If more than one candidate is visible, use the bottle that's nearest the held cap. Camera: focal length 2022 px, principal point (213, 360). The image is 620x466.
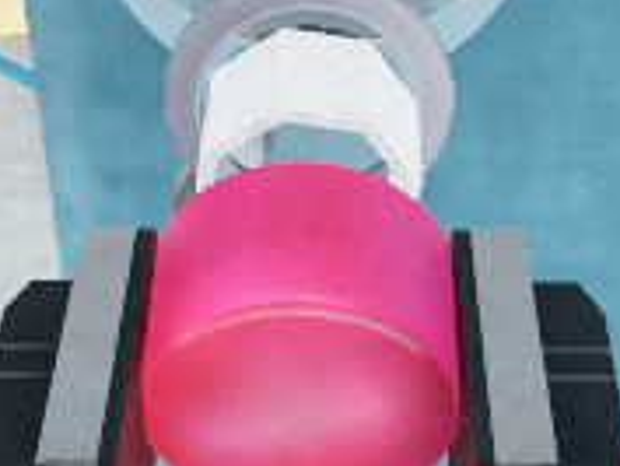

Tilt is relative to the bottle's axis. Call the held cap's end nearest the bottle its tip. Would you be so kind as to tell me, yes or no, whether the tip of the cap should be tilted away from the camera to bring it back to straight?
Yes

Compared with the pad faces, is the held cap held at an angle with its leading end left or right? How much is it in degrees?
0.8 deg right

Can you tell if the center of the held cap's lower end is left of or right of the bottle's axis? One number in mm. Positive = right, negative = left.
0

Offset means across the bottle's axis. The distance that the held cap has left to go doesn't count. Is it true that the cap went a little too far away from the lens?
No

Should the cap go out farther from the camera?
Yes
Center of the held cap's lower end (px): (303, 280)
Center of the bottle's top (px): (305, 205)
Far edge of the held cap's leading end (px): (301, 387)
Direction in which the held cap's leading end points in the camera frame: [0.06, -0.70, 0.71]
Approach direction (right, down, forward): [0.05, -0.64, 0.77]

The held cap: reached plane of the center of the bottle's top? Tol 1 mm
No
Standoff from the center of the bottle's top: 16 mm
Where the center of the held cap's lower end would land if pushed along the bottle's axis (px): (305, 188)
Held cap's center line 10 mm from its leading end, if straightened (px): (302, 345)
